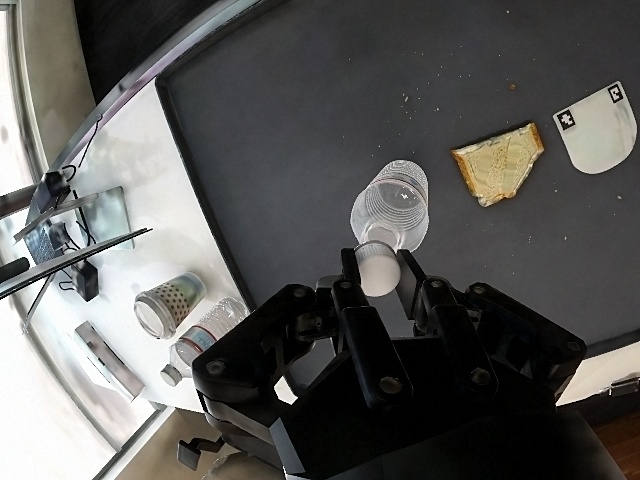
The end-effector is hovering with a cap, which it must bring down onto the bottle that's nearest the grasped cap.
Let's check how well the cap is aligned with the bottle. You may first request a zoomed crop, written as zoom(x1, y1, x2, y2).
zoom(310, 200, 420, 310)
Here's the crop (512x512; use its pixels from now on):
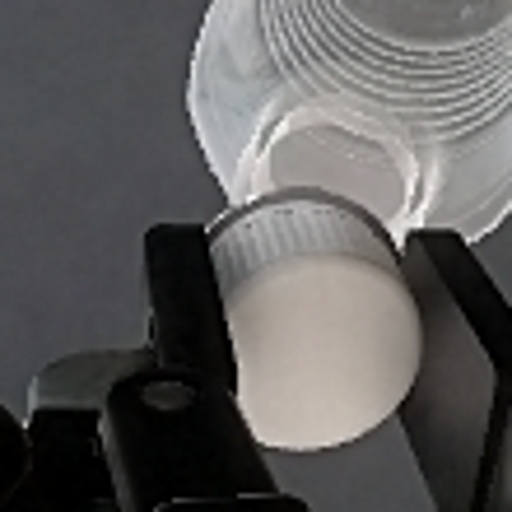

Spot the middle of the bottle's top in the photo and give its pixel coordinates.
[328, 199]

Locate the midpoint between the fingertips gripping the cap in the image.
[294, 299]

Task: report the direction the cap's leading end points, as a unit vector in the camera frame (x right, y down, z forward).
[0.00, -0.38, 0.92]

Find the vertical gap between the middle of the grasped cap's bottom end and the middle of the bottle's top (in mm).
28.8 mm

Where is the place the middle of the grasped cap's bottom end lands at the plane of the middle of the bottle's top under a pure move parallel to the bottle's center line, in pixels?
[327, 200]

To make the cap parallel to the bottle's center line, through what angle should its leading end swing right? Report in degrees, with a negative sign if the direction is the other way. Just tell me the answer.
18

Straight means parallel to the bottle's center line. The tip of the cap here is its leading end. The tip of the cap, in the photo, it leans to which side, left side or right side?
left

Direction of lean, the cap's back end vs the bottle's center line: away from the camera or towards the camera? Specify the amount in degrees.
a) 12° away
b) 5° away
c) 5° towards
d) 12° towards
c
